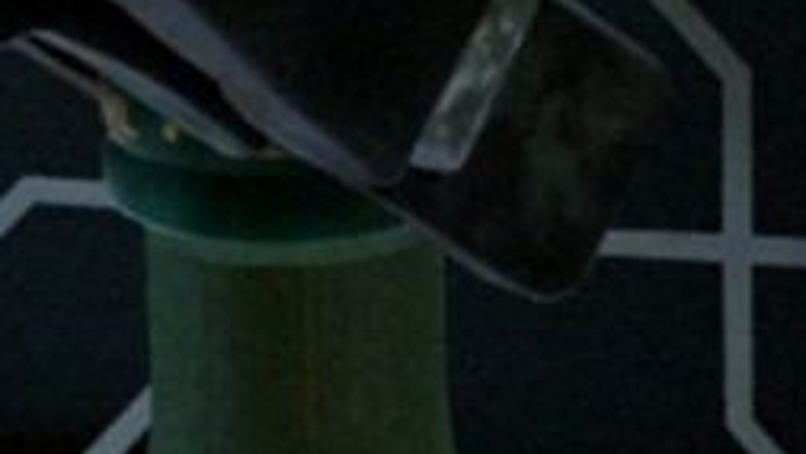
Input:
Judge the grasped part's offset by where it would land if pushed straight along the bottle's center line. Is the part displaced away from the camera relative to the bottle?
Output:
No
